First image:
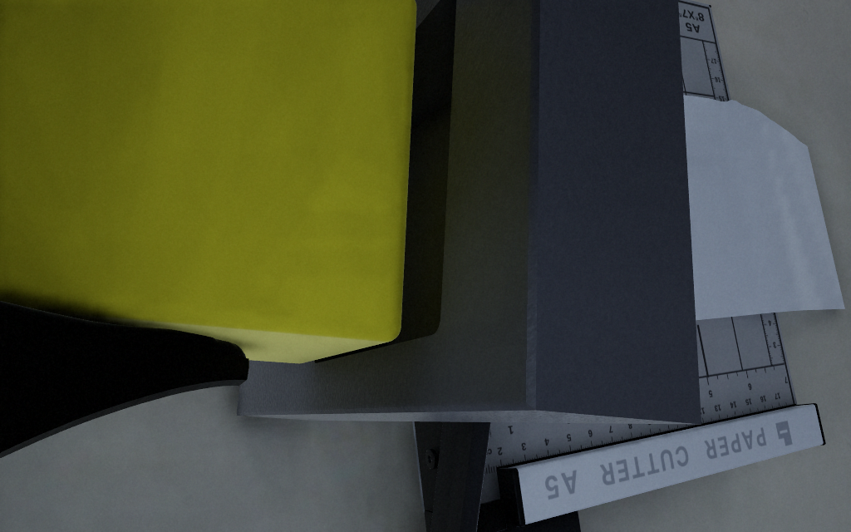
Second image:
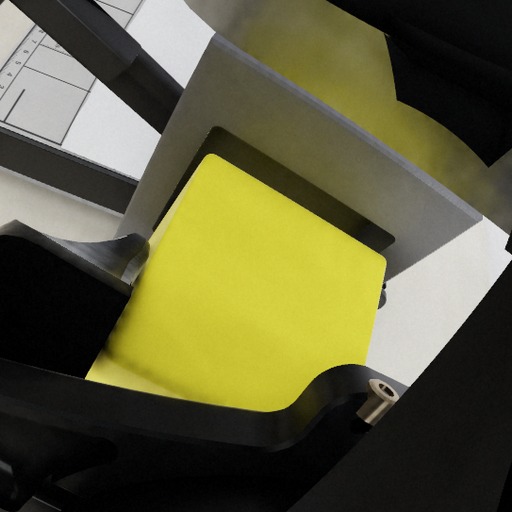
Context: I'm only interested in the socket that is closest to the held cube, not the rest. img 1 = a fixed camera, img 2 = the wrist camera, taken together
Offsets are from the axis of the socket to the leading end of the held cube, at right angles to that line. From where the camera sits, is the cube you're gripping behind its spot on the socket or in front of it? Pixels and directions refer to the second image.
Behind
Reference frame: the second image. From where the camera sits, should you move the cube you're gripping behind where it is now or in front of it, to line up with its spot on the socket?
In front
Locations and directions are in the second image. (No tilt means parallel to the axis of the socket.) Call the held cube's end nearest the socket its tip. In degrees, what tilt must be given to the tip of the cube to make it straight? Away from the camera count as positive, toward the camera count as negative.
+3°
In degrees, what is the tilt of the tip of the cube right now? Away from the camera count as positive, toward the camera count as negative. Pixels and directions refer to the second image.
-3°
